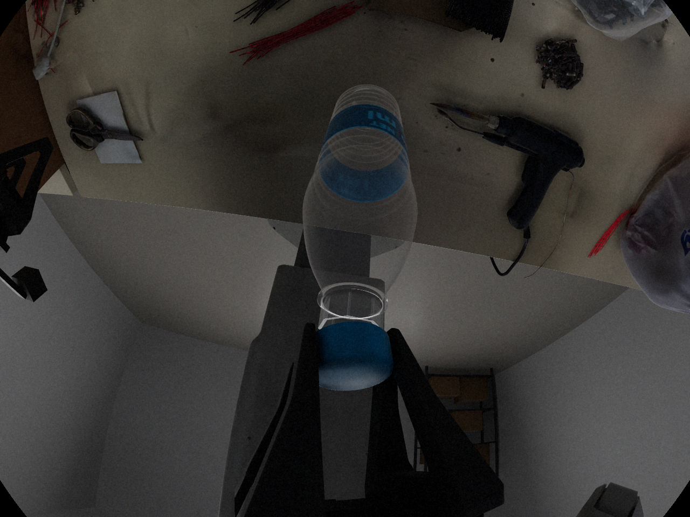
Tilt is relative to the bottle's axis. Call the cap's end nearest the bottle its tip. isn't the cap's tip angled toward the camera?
no
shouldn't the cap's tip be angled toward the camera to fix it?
yes
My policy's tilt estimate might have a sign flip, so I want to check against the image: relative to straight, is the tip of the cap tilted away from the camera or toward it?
The tip is tilted away from the camera.
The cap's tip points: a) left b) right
a
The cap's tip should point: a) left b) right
b
